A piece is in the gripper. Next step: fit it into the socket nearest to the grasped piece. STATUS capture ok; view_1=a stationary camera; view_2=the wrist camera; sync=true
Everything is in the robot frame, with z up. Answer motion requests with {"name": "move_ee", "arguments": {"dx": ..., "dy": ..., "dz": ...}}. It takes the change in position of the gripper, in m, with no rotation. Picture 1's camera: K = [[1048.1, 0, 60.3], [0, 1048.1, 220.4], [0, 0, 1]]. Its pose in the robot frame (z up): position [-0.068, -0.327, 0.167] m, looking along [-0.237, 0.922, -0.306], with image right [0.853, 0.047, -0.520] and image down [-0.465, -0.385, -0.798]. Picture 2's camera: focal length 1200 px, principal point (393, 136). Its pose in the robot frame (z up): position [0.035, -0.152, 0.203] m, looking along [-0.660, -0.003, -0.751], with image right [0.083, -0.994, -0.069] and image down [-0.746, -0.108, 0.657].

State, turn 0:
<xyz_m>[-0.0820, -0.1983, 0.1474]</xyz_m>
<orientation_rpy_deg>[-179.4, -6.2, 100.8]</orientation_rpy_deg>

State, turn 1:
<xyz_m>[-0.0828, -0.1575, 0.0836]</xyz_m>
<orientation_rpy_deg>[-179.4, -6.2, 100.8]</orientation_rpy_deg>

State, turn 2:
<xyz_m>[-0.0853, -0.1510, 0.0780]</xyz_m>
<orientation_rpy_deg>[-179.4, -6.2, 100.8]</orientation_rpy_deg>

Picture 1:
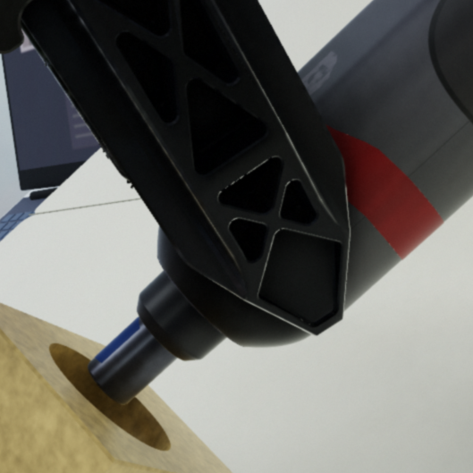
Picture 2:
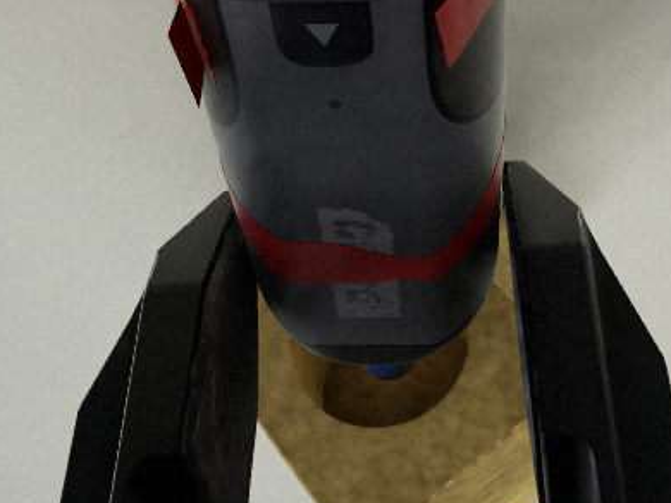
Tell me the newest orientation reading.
[-179.4, -6.2, 100.8]

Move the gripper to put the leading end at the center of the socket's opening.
{"name": "move_ee", "arguments": {"dx": -0.0011, "dy": 0.0018, "dz": -0.0034}}
